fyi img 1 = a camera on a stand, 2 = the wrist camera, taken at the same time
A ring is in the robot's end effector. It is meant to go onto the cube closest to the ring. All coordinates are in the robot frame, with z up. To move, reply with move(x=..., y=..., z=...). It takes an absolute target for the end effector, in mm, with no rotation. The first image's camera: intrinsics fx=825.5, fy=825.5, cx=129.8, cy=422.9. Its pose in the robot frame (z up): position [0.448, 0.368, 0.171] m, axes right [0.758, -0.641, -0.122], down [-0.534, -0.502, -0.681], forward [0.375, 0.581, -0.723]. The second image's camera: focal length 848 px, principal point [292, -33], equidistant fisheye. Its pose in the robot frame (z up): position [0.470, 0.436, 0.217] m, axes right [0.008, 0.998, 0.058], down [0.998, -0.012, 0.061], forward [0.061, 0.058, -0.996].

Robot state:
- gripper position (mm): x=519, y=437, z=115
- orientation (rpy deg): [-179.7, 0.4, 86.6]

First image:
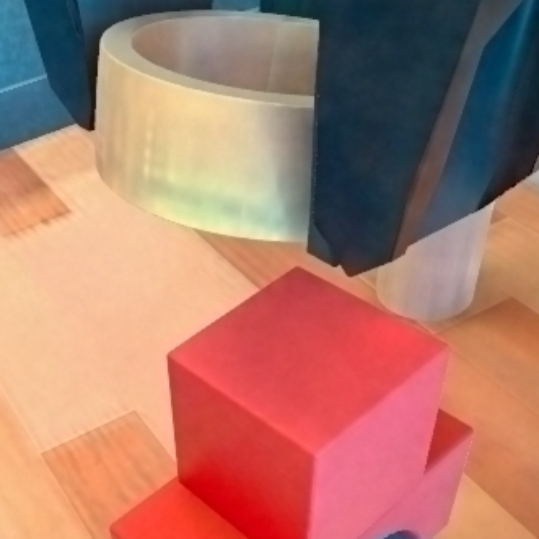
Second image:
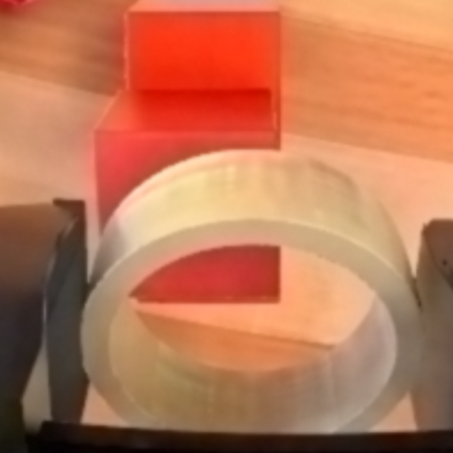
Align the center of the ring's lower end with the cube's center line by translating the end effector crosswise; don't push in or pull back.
move(x=519, y=427, z=115)
